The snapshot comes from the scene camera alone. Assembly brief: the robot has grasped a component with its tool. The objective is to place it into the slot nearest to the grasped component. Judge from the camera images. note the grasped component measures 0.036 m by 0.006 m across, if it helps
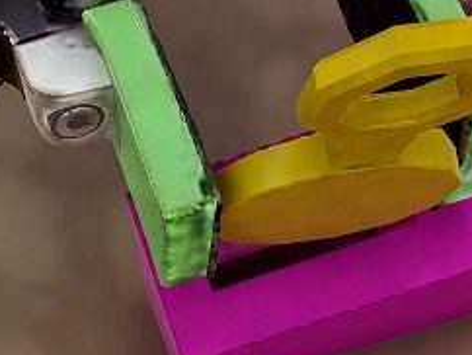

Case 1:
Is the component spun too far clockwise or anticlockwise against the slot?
clockwise

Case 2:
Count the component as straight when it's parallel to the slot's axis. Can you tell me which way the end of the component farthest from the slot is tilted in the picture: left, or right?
Right

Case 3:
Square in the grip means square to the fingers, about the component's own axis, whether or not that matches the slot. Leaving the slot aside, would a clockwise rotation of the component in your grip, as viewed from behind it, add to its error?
Yes

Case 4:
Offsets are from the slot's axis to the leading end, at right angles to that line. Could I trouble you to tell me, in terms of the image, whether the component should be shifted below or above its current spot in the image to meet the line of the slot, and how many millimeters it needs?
Below, 1.9 mm

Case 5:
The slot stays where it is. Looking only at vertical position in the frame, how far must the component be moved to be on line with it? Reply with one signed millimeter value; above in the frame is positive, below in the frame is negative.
-1.9 mm

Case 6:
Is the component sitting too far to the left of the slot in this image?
Yes

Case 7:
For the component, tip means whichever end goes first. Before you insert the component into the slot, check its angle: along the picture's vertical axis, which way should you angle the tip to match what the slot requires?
Up

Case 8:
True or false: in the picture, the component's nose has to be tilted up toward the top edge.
True
